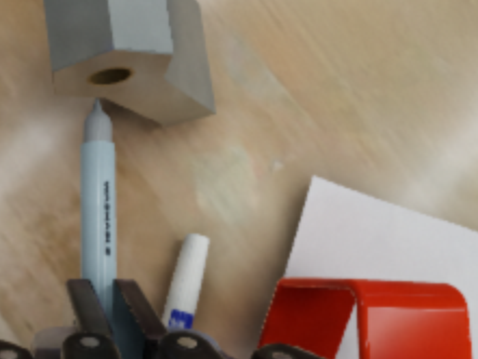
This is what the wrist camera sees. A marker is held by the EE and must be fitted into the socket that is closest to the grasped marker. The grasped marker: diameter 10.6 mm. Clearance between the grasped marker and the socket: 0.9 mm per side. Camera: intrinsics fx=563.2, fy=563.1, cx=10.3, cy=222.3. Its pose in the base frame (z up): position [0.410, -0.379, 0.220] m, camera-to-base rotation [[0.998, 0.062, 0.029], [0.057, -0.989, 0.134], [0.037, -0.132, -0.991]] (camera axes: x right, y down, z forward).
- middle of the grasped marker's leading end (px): (96, 98)
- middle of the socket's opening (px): (110, 76)
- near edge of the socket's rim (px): (109, 69)
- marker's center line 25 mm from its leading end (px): (97, 178)
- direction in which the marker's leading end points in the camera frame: [0.01, -0.99, 0.12]
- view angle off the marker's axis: 70.8°
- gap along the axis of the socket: 4.0 mm
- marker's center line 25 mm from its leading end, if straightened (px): (106, 177)
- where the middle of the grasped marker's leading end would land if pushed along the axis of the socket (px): (95, 86)
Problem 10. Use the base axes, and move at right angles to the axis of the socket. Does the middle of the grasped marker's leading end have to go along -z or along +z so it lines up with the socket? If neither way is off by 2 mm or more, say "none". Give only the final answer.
+z
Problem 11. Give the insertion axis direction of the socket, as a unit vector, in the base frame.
[-0.16, 0.99, 0.00]
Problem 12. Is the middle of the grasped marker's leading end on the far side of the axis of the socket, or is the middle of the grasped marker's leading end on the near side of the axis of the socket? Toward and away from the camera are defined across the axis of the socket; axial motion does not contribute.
far side
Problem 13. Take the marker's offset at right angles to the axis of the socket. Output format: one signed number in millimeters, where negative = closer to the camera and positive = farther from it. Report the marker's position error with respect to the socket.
6.0
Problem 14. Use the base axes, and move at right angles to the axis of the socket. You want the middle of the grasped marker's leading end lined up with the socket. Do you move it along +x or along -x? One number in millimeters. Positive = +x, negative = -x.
+3.2
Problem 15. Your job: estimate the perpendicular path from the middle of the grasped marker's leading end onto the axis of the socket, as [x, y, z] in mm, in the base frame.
[3.2, 0.5, 7.0]
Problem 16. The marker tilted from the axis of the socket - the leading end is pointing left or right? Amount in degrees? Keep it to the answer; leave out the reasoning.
6.6° right
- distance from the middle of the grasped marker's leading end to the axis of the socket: 7.7 mm
